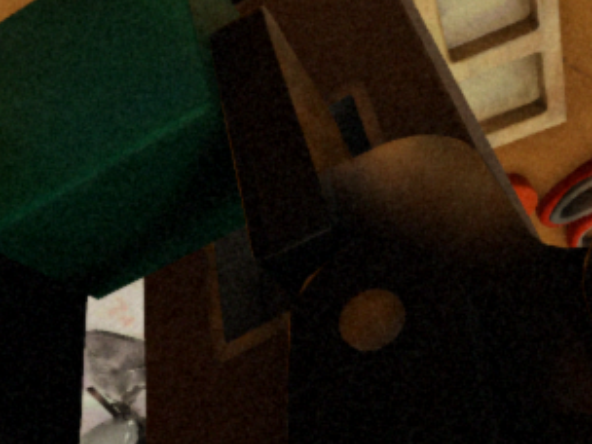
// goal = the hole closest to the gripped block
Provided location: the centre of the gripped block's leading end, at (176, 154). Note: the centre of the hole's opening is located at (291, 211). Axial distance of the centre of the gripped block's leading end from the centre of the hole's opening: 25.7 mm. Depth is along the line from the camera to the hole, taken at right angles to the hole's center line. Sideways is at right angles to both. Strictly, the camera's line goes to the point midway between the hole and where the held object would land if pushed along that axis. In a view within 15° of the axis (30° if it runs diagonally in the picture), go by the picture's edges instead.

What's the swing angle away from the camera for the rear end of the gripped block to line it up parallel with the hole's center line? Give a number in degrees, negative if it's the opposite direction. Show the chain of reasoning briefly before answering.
If it were straight, the gripped block would be seen about 55° from end-on
It's seen about 43° from end-on
Its rear end leans 55 - 43 = 12° nearer to the camera, so its leading end points further from the camera
So: 12

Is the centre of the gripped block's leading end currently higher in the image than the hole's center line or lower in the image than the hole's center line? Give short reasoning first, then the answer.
Leading end at (176, 154), hole at (291, 211)
Gap along the axis ≈ 25.7 mm
Pushed straight in, it lands at (275, 234)
Its miss has a component of 27.9 px toward the bottom of the picture
Scale that way ≈ 6.0 px/mm
Offset = 27.9 / 6.0 = 4.6 mm
So: Lower

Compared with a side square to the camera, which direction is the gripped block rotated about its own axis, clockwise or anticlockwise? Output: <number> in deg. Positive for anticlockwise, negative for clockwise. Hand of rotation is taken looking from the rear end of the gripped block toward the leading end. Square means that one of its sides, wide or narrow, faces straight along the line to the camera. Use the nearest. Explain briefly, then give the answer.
Across its leading end, its midline runs from (88, 197) to (273, 107)
Square to the camera, that would run from (105, 239) to (246, 71)
So it's rolled about 31° clockwise
So: -31
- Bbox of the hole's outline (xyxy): [206, 93, 410, 343]
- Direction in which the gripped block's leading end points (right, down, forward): [0.49, 0.45, 0.75]
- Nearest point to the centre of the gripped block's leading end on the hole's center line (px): (195, 129)
